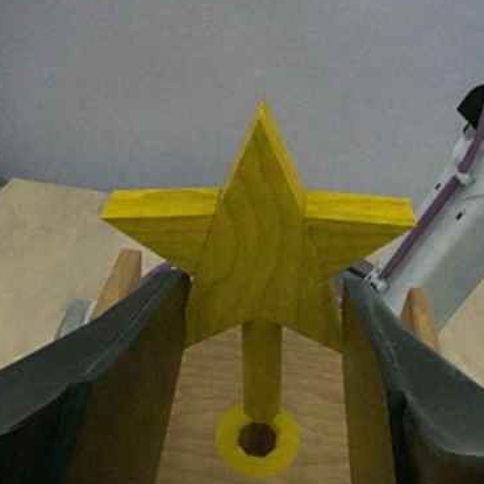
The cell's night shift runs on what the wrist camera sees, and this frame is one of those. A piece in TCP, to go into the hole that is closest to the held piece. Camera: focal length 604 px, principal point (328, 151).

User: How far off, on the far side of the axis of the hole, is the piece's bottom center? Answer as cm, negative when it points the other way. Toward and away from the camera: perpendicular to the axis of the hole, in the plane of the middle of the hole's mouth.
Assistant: -0.02
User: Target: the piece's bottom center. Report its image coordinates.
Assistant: (262, 411)
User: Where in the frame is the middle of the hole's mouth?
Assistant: (258, 436)
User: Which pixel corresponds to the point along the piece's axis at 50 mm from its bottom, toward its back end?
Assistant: (262, 270)
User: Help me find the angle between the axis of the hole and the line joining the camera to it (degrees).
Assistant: 35 degrees
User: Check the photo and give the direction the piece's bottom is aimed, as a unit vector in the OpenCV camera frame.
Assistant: [-0.05, 0.88, 0.48]
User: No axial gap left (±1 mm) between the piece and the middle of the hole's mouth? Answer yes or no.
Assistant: no
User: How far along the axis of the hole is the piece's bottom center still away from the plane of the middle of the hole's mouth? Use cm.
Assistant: 1.11 cm
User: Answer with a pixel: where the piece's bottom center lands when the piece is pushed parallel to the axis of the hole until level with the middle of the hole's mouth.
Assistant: (257, 437)
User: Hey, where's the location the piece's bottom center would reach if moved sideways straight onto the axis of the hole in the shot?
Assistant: (262, 411)
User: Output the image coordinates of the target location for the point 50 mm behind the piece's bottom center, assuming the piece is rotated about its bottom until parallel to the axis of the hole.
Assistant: (288, 273)
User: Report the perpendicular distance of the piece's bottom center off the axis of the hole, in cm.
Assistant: 0.02 cm
